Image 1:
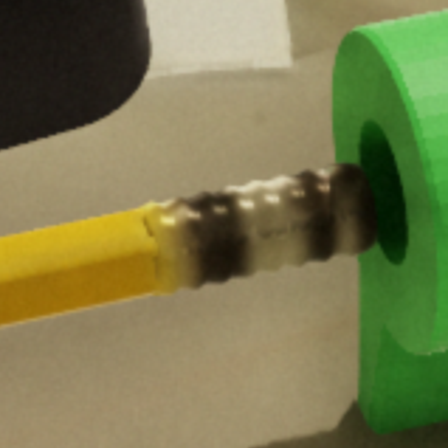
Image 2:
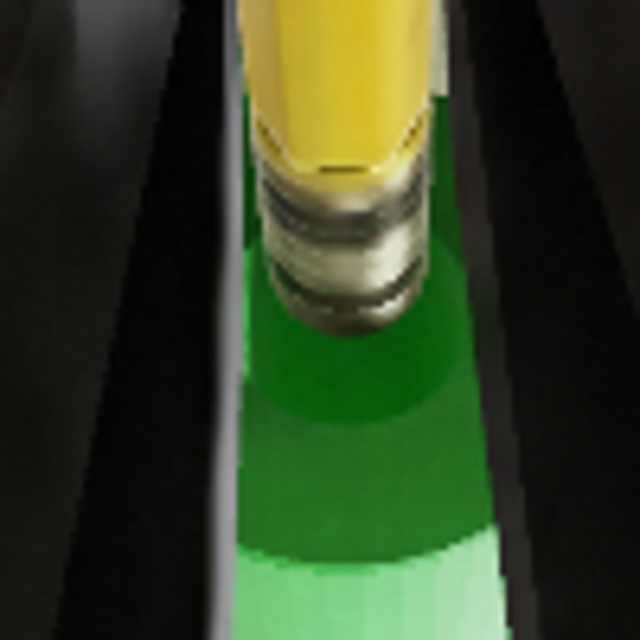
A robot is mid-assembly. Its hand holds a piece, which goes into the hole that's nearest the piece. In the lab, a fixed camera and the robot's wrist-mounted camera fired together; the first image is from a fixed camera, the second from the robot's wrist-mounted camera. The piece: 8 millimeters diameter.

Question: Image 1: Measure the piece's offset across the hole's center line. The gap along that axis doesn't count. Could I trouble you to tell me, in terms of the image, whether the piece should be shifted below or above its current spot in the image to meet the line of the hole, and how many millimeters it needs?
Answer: Above, 0.8 mm
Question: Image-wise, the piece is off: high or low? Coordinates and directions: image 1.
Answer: Low
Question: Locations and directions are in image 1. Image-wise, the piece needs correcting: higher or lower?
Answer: Higher
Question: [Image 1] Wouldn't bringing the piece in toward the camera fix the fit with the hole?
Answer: Yes
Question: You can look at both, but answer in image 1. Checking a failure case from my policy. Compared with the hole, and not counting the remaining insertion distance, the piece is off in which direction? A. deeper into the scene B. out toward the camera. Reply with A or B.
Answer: A
